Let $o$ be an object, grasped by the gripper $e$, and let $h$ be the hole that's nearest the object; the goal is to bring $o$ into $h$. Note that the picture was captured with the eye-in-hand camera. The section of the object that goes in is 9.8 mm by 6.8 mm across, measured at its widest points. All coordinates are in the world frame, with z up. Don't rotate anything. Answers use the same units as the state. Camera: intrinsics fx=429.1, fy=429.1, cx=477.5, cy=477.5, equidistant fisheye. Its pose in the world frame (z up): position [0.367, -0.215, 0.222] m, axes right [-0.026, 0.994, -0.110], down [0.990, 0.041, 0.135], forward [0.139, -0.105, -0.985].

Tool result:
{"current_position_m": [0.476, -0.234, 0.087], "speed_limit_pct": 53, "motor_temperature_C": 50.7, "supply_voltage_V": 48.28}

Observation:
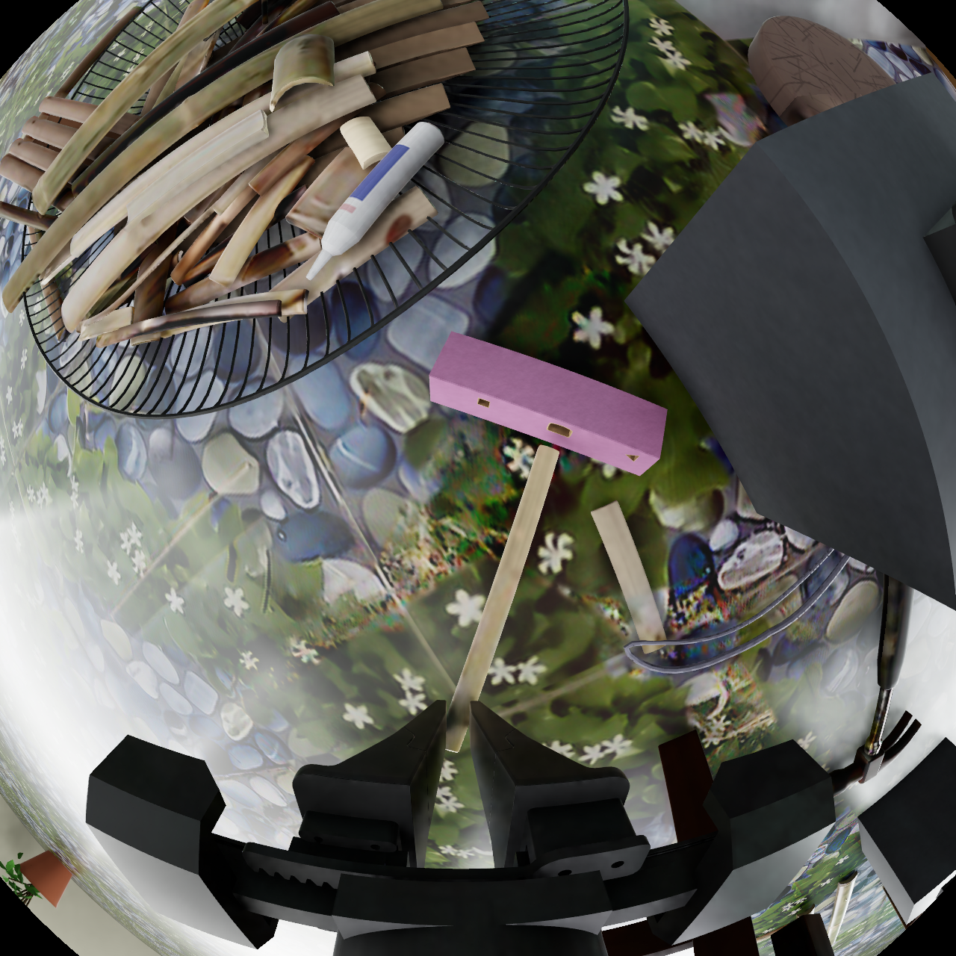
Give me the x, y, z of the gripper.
[0.476, -0.234, 0.087]
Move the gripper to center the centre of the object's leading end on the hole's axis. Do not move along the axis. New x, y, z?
[0.474, -0.232, 0.092]
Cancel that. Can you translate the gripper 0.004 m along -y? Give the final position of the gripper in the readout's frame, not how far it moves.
[0.476, -0.238, 0.087]
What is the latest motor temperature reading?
50.7 C
